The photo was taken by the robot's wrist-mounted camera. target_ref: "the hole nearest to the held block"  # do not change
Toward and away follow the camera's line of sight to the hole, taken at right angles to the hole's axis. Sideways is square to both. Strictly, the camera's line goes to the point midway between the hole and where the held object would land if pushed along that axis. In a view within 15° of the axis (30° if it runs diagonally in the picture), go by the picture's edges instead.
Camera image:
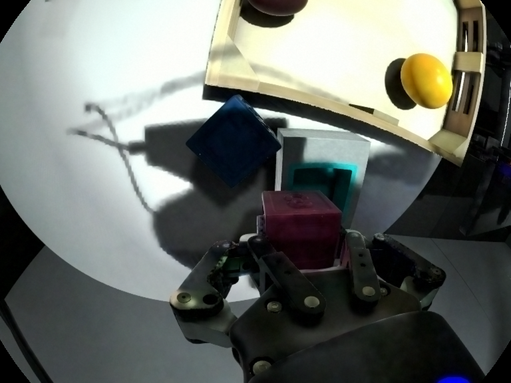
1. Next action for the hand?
Tilt the held block's tail end 4 degrees to the left and 10 degrees away from the viewer, pivoting on its leading end. Shift the held block 34 mm to the right. Then guide it straight in.

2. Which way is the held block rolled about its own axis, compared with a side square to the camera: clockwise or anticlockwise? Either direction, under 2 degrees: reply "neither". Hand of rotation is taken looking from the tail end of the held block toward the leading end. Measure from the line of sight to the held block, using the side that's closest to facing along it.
clockwise
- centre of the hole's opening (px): [320, 196]
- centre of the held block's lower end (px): [290, 217]
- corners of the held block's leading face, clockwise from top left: [261, 190], [319, 189], [314, 240], [262, 242]
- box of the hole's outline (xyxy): [288, 167, 352, 222]
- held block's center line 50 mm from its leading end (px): [302, 246]
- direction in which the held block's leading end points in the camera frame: [-0.01, -0.29, 0.96]
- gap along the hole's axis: 10 mm
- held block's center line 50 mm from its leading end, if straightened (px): [301, 256]
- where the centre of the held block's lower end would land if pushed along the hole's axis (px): [288, 211]
